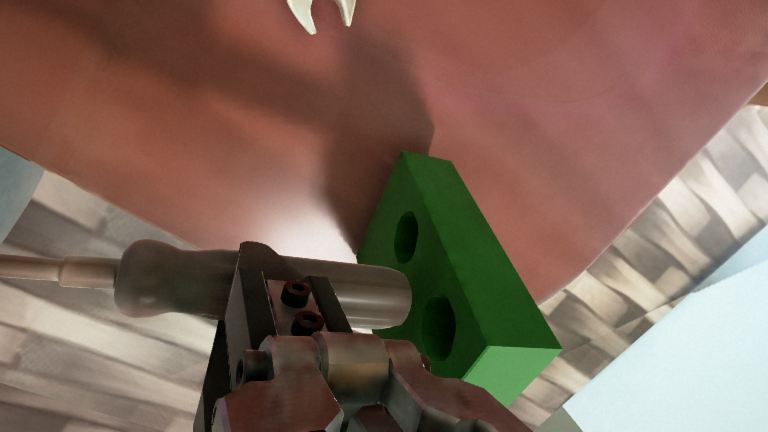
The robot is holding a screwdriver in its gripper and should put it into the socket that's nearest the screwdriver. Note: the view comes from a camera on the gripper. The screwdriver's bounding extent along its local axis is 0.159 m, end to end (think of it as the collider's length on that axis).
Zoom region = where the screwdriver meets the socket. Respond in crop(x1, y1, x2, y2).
crop(180, 72, 540, 432)
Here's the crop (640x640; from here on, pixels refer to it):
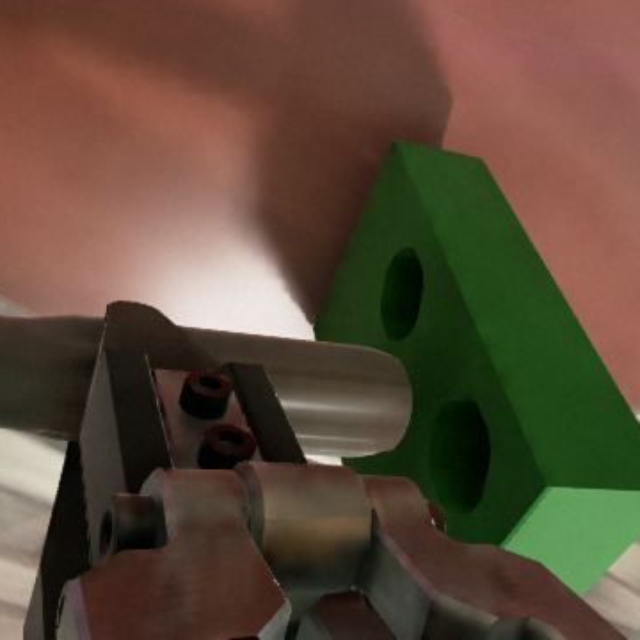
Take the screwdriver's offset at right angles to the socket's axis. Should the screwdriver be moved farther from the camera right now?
No
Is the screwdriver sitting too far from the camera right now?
Yes
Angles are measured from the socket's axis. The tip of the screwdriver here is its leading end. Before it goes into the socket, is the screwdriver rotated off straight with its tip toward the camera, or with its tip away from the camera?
It's rotated with its tip away from the camera.
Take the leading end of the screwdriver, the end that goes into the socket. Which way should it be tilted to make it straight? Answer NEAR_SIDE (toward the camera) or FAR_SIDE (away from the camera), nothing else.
NEAR_SIDE
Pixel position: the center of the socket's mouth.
(457, 454)
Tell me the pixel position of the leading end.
(396, 404)
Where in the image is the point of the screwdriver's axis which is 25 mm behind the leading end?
(276, 394)
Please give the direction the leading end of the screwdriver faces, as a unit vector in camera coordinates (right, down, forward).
[0.87, 0.16, 0.46]
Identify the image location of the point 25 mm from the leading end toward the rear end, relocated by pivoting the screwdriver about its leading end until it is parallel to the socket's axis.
(271, 393)
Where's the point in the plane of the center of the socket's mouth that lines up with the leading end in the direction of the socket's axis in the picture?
(433, 407)
